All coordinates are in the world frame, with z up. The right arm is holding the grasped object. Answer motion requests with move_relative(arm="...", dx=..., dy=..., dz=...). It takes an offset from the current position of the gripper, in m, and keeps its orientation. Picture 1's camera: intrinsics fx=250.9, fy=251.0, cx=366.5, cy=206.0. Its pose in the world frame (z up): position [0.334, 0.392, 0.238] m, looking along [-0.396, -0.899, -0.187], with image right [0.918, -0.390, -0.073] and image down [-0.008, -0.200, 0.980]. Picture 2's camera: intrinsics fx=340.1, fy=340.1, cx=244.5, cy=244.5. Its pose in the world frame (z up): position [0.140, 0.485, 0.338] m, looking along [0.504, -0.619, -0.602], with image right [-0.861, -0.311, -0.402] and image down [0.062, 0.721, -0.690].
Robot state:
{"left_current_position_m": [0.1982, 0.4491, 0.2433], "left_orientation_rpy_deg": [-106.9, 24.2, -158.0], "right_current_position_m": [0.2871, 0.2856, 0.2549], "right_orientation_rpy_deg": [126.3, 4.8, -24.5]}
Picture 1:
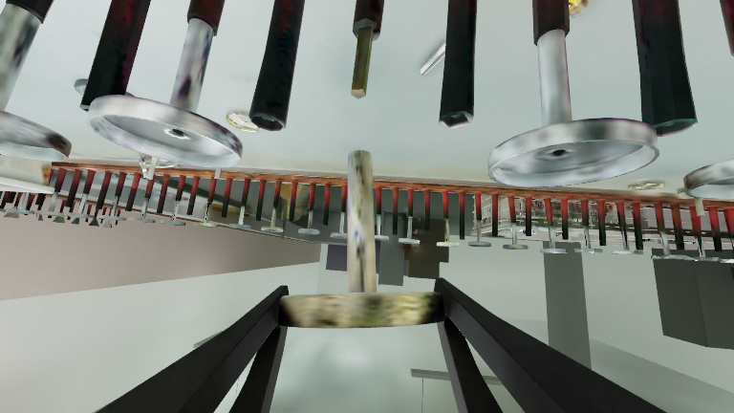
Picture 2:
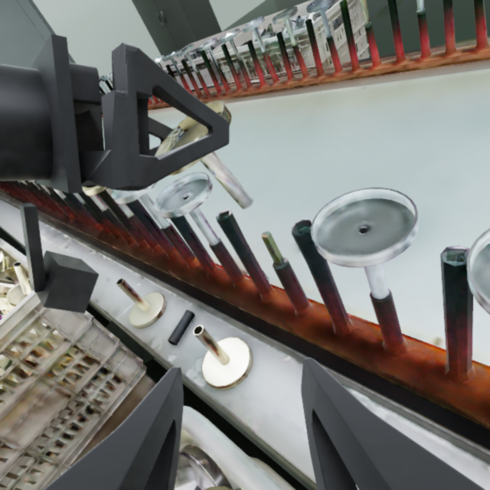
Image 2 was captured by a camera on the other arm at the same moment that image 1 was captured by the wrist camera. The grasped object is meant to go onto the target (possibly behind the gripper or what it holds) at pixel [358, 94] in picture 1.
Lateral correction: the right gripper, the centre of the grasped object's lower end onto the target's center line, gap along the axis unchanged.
move_relative(arm="right", dx=-0.0031, dy=0.0016, dz=0.0000)
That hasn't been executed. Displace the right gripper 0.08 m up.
move_relative(arm="right", dx=0.0000, dy=0.0000, dz=0.0800)
